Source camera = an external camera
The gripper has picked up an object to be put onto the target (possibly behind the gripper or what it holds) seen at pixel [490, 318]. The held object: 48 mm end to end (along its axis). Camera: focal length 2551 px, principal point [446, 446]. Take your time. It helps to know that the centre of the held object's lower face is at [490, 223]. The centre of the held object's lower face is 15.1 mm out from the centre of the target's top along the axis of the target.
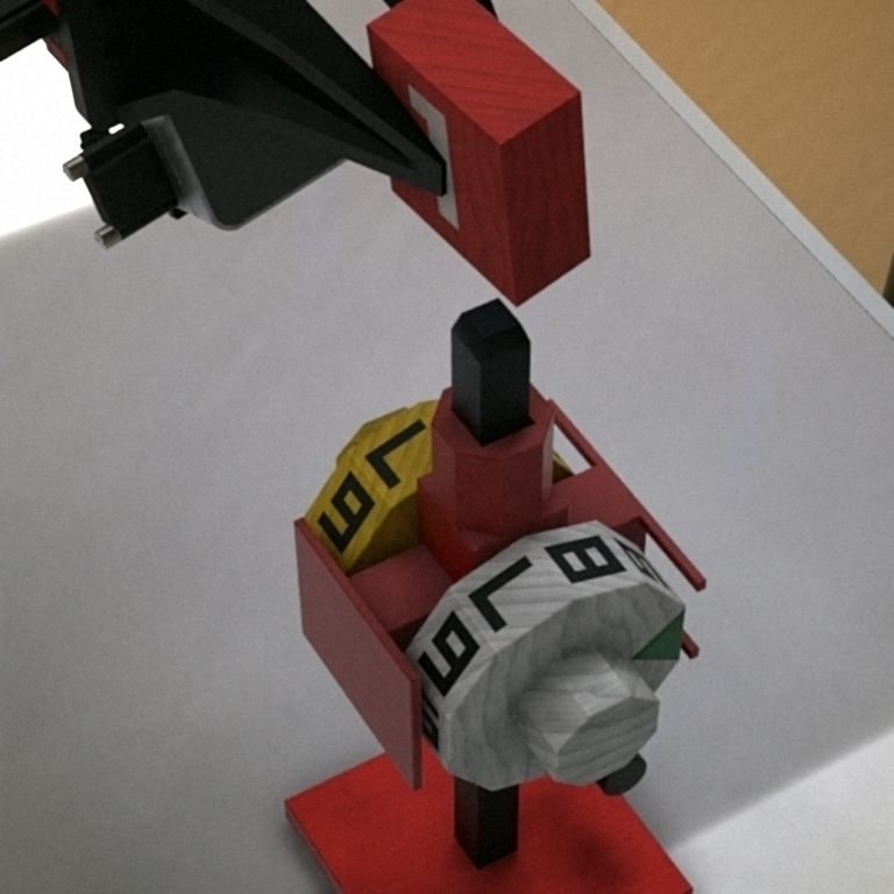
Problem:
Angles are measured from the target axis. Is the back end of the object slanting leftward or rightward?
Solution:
It slants leftward.
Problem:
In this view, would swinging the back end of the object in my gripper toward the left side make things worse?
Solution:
Yes
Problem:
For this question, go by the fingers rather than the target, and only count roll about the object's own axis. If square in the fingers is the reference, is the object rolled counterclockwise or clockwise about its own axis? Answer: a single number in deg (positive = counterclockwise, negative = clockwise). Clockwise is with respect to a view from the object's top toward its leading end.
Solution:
0
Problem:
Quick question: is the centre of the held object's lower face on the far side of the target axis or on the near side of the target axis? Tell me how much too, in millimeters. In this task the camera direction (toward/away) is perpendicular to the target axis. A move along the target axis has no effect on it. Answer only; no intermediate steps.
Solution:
Far side, 11.4 mm
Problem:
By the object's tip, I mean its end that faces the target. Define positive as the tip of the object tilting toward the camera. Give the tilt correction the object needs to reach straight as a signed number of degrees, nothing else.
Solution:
8
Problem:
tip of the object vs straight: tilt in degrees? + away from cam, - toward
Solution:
+8°
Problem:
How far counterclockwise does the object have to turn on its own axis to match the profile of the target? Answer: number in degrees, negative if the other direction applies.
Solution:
-13
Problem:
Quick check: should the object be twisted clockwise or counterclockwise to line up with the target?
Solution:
clockwise
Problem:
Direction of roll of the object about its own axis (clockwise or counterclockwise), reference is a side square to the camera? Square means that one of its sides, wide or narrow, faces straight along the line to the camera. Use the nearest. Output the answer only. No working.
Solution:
Counterclockwise
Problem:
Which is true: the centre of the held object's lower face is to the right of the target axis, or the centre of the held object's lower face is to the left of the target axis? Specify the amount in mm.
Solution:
Left, 0.3 mm
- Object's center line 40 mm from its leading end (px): [475, 86]
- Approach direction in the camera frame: [0.01, 0.67, 0.74]
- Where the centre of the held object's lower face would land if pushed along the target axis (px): [489, 278]
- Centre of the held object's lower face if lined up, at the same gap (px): [491, 263]
